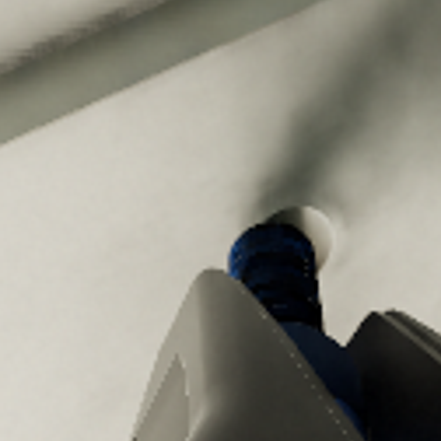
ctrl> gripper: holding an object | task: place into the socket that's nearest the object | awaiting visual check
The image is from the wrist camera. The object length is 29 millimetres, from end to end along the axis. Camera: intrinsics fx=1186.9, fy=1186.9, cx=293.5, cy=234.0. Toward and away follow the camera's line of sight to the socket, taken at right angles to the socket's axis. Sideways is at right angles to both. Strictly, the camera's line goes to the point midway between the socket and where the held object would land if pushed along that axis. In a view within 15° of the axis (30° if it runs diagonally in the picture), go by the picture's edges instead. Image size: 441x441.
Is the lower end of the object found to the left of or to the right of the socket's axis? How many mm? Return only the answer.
left, 1.9 mm
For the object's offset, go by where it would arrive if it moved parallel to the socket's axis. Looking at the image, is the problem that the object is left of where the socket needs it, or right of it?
It's left of it.
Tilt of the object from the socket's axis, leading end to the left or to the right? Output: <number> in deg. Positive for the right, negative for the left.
17.5
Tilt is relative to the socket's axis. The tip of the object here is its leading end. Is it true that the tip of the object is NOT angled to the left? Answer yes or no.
yes
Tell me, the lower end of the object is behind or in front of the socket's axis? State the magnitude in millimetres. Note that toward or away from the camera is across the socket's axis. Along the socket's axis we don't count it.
in front, 3.6 mm
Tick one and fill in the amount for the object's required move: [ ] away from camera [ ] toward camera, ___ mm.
Away from camera, 3.6 mm
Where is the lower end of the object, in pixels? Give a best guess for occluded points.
(271, 257)
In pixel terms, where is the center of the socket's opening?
(291, 249)
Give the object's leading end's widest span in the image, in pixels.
87 px
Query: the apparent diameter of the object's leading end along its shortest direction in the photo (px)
75 px
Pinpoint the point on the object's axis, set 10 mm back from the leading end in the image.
(275, 315)
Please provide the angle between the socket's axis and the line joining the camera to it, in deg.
36.8 degrees
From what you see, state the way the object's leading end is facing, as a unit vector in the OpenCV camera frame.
[-0.05, -0.48, 0.87]
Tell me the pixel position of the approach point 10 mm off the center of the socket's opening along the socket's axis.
(335, 298)
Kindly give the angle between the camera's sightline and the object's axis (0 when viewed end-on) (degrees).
30.1 degrees
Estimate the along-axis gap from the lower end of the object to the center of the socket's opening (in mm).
3.7 mm
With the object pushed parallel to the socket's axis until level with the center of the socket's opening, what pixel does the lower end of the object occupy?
(256, 239)
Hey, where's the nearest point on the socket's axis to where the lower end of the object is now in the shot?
(307, 266)
